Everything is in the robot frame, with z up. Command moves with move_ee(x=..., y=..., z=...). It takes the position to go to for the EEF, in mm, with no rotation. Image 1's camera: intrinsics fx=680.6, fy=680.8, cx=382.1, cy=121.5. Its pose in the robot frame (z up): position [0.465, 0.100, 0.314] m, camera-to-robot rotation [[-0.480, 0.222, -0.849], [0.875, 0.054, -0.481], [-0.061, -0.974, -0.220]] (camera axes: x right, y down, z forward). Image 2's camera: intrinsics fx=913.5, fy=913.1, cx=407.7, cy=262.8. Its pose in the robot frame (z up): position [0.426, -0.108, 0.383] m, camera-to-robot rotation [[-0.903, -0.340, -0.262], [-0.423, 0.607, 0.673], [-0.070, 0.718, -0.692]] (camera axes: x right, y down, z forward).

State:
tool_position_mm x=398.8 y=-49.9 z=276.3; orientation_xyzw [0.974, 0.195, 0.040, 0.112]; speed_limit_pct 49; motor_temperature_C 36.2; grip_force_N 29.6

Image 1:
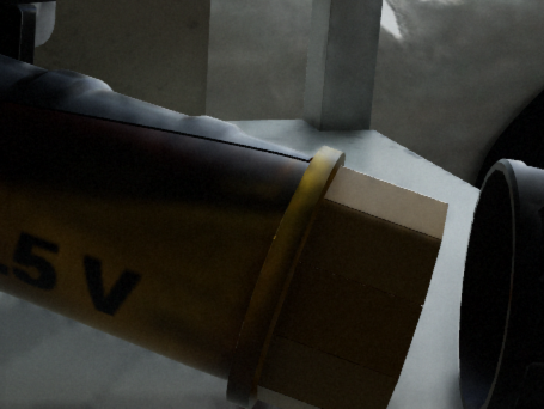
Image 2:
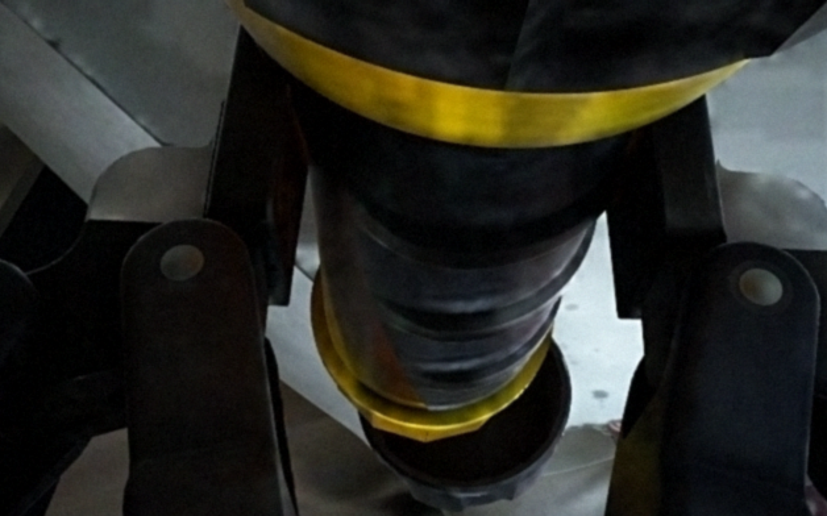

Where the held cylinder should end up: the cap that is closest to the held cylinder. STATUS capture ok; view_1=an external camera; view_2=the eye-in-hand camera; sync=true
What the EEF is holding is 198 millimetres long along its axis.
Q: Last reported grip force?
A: 29.6 N
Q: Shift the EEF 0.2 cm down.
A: move_ee(x=398.8, y=-49.9, z=274.3)
